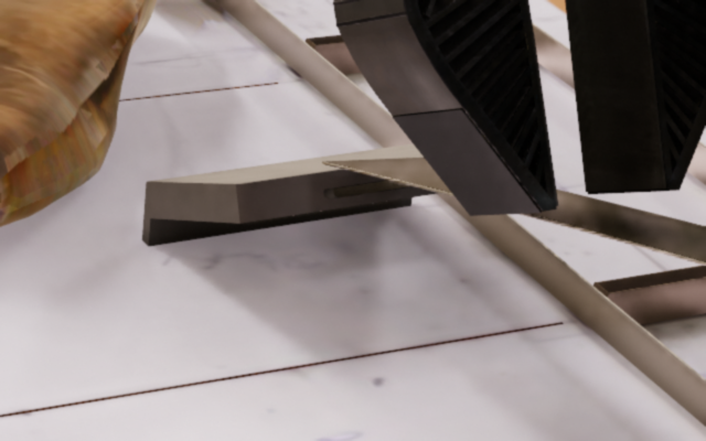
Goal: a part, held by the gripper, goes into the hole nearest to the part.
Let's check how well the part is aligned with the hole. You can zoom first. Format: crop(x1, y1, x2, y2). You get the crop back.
crop(140, 0, 580, 440)
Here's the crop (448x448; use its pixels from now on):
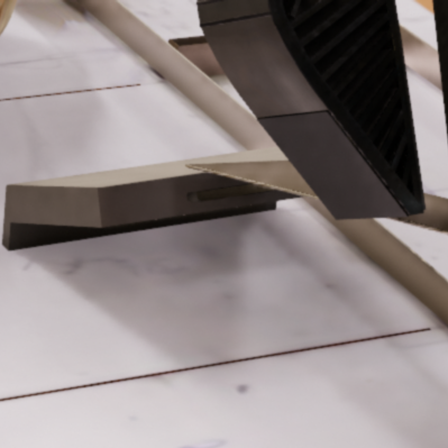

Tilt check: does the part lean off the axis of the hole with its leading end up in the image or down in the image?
Up

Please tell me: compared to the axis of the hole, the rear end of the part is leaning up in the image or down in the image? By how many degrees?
7° down

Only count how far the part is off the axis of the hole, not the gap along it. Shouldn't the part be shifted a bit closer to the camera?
No

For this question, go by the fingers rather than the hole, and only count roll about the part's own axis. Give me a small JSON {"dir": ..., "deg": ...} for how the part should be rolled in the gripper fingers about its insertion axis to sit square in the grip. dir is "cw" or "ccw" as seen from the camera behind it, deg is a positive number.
{"dir": "ccw", "deg": 5}

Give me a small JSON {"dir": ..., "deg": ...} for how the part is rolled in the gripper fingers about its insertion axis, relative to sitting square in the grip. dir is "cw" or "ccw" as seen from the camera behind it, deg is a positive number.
{"dir": "cw", "deg": 5}
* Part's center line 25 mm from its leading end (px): [303, 181]
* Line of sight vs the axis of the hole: 30°

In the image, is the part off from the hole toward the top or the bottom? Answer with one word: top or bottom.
top

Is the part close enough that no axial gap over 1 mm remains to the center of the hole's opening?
No
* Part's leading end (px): [236, 164]
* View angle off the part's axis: 33°
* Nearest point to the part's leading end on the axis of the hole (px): [260, 189]
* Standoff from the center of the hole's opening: 4.4 mm
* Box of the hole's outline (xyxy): [196, 176, 302, 201]
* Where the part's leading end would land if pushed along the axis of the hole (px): [225, 164]
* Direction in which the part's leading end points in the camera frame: [-0.52, -0.15, 0.84]

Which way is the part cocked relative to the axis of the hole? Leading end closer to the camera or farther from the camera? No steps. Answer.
Closer

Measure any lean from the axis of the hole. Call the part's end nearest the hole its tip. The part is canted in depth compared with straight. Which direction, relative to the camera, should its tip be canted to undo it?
Away from the camera
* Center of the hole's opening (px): [249, 189]

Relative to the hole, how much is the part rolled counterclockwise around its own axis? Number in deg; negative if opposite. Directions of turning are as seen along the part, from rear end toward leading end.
-5

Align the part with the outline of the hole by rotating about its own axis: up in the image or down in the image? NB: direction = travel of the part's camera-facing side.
Down
